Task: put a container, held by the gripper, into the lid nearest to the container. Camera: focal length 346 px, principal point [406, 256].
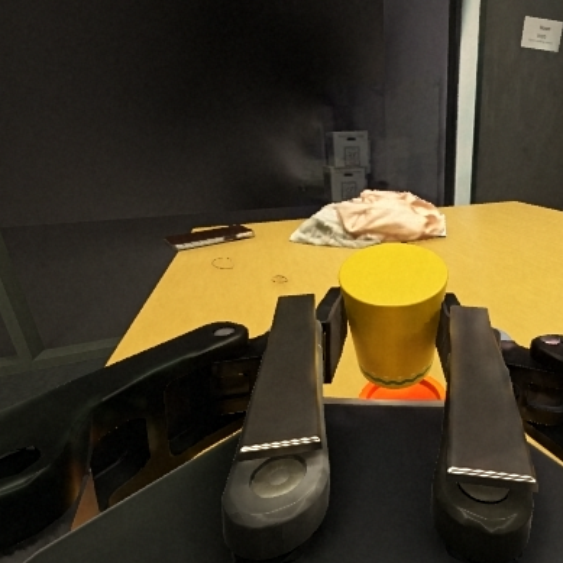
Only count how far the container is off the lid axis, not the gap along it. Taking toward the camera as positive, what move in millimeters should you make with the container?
-13 mm

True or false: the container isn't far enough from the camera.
True

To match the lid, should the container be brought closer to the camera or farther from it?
Farther

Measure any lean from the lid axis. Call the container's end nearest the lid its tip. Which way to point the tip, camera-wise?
Toward the camera.

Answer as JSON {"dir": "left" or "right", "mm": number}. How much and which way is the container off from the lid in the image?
{"dir": "left", "mm": 3}
